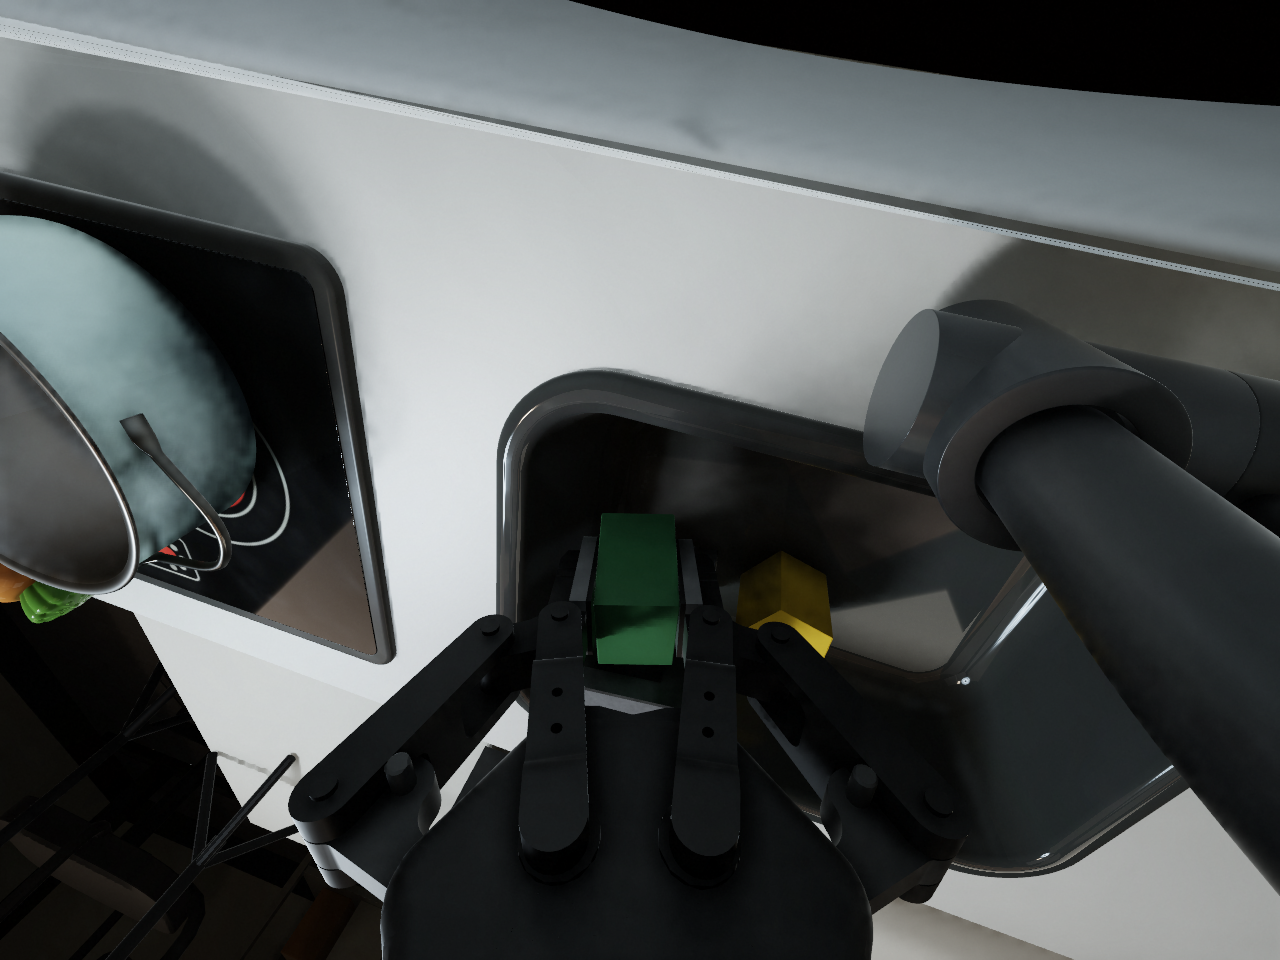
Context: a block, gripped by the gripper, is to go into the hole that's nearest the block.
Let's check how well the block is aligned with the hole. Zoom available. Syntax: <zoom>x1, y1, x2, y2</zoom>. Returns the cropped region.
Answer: <zoom>470, 510, 720, 760</zoom>
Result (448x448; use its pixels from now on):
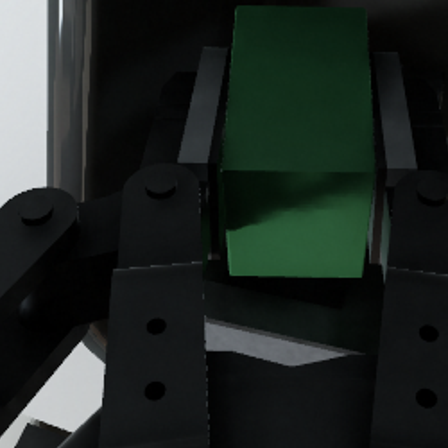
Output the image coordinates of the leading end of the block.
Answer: x=297, y=191
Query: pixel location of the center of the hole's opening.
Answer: x=296, y=217
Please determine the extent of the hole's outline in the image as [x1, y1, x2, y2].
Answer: [203, 142, 375, 309]
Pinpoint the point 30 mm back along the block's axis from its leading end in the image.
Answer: x=299, y=103
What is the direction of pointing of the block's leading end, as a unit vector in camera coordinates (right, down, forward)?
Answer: [-0.02, 0.74, 0.67]
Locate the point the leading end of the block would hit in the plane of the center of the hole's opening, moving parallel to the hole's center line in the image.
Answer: x=296, y=224
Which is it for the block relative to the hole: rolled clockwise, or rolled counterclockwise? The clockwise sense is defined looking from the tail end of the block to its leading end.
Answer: counterclockwise
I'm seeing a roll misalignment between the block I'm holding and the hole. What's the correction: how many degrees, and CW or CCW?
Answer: 13° CW
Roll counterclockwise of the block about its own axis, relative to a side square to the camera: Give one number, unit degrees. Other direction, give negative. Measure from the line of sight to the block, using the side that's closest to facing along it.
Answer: 0
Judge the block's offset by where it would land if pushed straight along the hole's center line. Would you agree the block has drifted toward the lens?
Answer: Yes
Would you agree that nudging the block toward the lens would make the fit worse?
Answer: Yes
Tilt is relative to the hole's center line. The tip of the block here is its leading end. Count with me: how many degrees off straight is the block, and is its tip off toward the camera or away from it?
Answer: 12 degrees, away from the camera.
